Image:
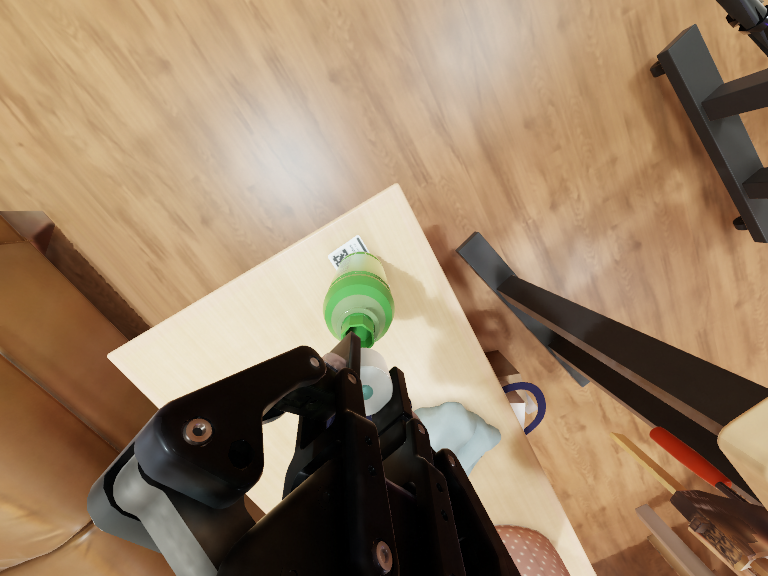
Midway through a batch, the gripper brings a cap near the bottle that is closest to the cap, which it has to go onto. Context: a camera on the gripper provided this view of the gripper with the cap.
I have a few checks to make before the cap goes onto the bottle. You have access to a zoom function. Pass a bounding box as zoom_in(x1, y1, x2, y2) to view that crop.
zoom_in(290, 290, 420, 420)
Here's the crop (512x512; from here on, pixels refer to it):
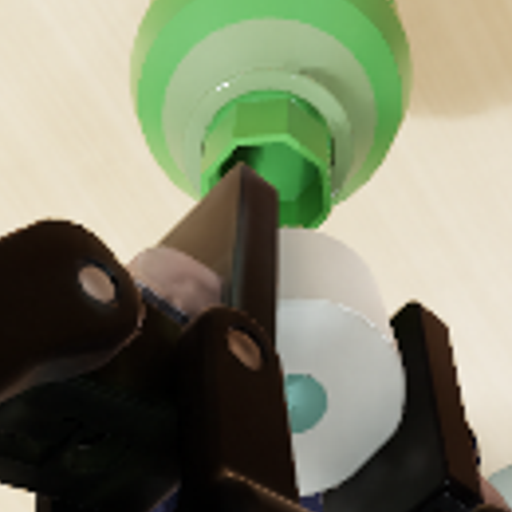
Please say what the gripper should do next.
Tilt the cap's tail end 5° left, pivoting on its leading end. Shift the cap 3.1 mm left and 1.7 mm toward the camera. Then guide it straight on.
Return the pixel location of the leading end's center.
(282, 316)
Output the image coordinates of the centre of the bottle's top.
(266, 194)
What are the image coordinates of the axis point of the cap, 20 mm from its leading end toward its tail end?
(293, 401)
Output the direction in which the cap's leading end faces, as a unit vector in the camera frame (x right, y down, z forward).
[-0.15, -0.26, 0.95]
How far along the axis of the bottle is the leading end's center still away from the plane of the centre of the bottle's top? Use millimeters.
35.3 mm
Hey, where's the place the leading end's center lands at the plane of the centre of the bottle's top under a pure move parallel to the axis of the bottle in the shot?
(283, 203)
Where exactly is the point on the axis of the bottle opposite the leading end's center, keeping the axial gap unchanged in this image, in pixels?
(261, 305)
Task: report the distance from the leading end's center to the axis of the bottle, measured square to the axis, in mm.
3.6 mm
